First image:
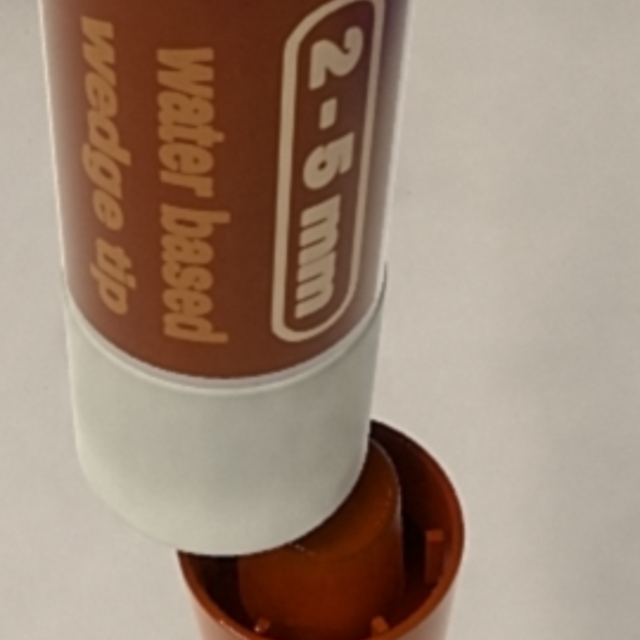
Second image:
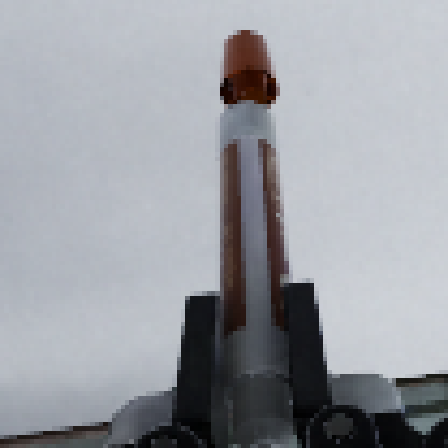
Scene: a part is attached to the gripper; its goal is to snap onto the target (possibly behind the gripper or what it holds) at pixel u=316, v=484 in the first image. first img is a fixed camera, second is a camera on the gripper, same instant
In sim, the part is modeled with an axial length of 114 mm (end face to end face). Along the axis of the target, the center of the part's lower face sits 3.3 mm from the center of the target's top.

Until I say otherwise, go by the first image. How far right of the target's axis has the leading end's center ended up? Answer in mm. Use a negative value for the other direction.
-5.5
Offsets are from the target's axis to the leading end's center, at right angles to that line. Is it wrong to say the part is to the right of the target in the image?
Yes
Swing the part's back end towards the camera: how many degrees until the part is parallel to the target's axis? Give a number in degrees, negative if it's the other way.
+1
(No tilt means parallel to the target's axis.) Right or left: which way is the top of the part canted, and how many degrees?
Right, 4 degrees
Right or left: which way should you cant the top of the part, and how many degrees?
Left, 4 degrees
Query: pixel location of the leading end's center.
(220, 433)
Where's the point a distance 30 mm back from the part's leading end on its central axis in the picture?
(225, 81)
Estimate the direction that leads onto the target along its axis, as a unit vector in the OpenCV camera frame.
[0.12, 0.54, 0.83]
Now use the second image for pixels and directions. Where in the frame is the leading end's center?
(246, 125)
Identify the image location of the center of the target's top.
(250, 103)
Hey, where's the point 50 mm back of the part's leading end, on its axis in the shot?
(253, 245)
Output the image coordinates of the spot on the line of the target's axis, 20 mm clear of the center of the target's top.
(254, 148)
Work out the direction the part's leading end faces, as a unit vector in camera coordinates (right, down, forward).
[-0.06, -0.55, 0.83]
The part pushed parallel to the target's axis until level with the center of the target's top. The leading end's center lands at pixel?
(246, 118)
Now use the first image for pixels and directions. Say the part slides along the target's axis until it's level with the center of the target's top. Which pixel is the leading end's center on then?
(224, 463)
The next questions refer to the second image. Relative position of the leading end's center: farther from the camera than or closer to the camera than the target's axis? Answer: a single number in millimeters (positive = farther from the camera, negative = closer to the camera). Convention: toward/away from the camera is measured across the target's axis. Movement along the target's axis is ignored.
+5.6
